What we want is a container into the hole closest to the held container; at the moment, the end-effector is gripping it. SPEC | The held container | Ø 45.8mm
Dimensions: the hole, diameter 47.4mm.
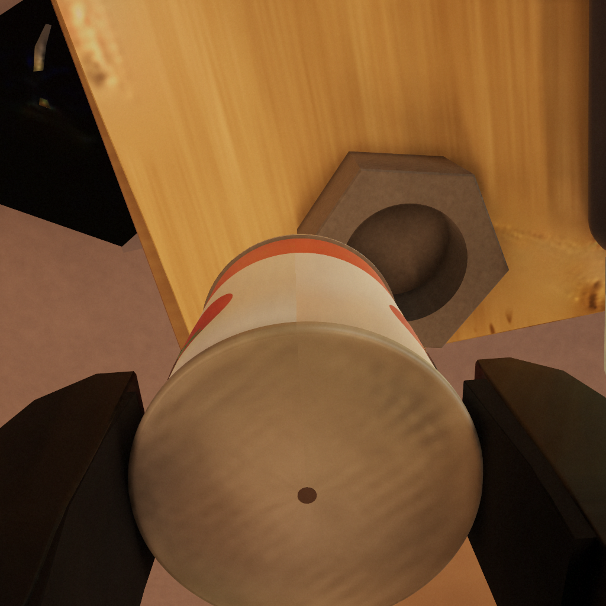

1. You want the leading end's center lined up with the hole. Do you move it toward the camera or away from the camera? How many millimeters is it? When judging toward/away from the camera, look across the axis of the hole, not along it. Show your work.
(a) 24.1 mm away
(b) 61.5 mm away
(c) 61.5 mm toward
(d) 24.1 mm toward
Leading end at [300, 329], hole at [404, 265]
Gap along the axis ≈ 74.8 mm
Pushed straight in, it lands at [298, 236]
Its miss has a component of 61.2 px toward the camera
Scale that way ≈ 2.54 px/mm
Offset = 61.2 / 2.54 = 24.1 mm
So: a

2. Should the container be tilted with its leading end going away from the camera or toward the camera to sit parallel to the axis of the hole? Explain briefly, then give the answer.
If it were straight, the container would be seen about 27° from end-on
It's seen about 21° from end-on
Its back end leans 27 - 21 = 6° toward the camera, so its leading end points away from the camera
So: Toward

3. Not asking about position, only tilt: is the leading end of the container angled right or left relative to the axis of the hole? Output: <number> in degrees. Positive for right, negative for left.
-2

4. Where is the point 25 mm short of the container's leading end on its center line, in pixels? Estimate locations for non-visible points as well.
[302, 377]

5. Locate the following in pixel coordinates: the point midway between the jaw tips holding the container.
[304, 433]

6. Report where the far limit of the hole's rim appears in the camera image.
[419, 319]

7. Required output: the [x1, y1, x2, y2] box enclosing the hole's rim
[341, 203, 467, 321]

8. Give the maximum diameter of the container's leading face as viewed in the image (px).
195 px

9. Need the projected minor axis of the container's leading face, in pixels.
181 px

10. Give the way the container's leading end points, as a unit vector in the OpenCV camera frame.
[-0.02, -0.31, 0.95]
